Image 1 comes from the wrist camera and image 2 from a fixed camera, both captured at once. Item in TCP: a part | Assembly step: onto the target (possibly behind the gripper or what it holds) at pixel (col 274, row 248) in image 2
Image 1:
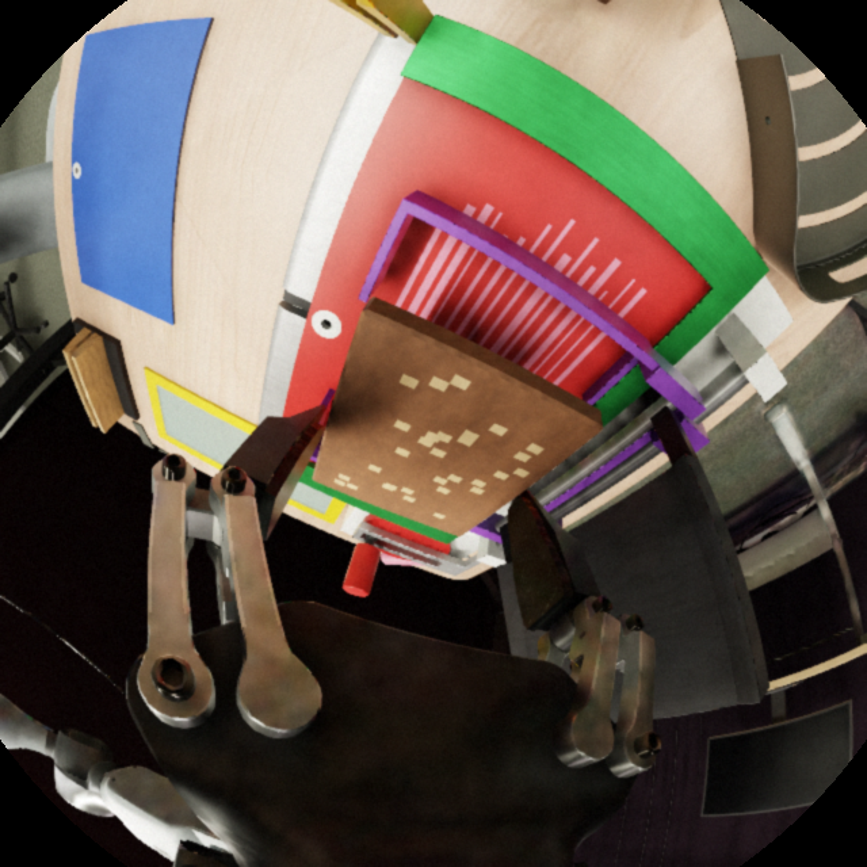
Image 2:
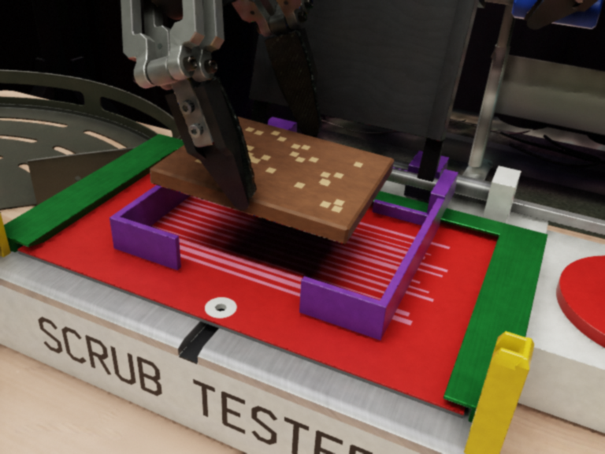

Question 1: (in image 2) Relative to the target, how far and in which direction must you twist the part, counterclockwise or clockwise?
Twist it 3° clockwise.
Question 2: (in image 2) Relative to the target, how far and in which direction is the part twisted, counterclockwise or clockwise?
It's twisted 3° counterclockwise.
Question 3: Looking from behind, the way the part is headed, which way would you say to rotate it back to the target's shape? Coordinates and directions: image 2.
Clockwise.
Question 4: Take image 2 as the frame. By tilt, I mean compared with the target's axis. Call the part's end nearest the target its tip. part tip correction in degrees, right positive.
3
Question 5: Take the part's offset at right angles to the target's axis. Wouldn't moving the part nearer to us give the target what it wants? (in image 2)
Yes
